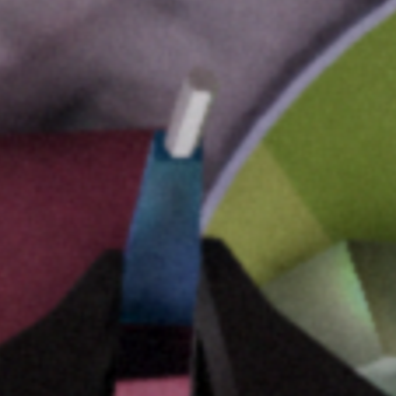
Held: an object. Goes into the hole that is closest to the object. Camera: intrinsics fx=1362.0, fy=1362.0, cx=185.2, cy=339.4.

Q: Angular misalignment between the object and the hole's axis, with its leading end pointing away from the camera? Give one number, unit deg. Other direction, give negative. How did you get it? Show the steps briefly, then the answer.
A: If it were straight, the object would be seen about 39° from end-on
It's seen about 34° from end-on
Its tail end leans 39 - 34 = 5° towards the camera, so its leading end points away from the camera
=> 5
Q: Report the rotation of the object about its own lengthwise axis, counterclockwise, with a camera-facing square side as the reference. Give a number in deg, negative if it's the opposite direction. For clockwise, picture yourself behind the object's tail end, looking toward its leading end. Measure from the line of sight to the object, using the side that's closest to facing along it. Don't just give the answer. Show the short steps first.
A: Across its leading end, its midline runs from (112, 309) to (198, 317)
Square to the camera, that would run from (112, 306) to (198, 320)
So it's rolled about 5° counterclockwise
=> 5
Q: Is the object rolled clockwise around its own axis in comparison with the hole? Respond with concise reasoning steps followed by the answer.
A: Across its leading end, its midline runs from (112, 309) to (198, 317)
Matched to the hole, that would run from (112, 317) to (198, 310)
So it's rolled about 11° clockwise
=> yes
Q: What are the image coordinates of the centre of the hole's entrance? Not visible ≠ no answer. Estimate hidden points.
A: (137, 313)
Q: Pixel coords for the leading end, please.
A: (155, 313)
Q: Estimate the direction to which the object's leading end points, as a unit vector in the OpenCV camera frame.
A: [-0.10, 0.53, 0.84]
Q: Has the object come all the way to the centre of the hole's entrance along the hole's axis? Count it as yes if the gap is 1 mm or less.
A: yes
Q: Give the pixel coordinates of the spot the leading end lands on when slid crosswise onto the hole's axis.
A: (138, 310)
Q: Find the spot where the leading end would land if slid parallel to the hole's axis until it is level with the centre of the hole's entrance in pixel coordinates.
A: (155, 317)
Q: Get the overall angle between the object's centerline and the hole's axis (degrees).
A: 5°
